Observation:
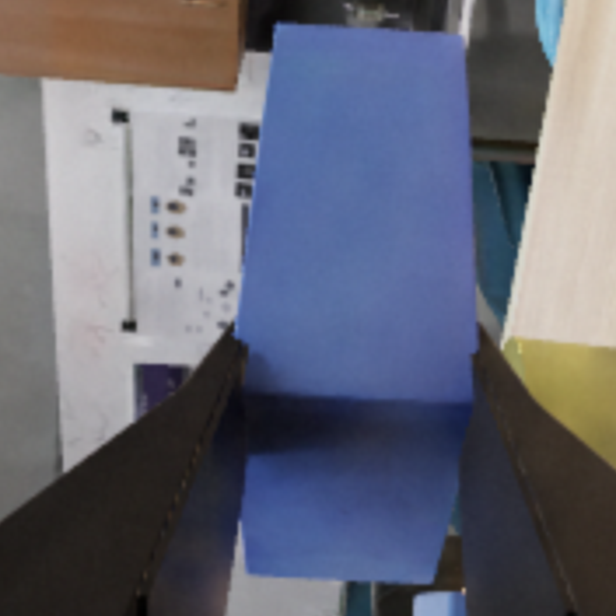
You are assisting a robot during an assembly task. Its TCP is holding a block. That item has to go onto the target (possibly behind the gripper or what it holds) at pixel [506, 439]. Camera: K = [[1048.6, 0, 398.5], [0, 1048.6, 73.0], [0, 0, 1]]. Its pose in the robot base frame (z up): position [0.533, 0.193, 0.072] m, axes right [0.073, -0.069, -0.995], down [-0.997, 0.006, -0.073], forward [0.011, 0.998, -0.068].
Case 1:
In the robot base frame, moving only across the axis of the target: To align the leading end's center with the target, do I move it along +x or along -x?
-x
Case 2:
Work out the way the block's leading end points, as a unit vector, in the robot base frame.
[0.02, -0.03, -1.00]
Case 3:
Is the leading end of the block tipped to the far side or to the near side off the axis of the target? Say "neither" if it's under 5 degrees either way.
neither
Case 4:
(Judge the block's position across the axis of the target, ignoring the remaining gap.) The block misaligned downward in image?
No
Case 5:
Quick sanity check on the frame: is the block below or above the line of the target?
Above
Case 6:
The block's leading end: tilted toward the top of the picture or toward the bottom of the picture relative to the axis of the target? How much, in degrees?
up, 0.6 degrees
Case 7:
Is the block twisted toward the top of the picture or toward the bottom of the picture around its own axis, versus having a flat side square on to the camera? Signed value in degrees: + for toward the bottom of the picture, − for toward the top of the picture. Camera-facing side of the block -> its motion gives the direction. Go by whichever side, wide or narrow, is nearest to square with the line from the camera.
-31.7
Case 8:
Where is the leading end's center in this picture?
(449, 309)
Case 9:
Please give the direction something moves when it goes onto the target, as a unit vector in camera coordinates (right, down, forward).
[0.99, 0.07, 0.07]
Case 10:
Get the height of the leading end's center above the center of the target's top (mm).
12 mm
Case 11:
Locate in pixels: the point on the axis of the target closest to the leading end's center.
(442, 435)
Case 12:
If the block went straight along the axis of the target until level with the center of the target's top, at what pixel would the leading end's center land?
(513, 313)
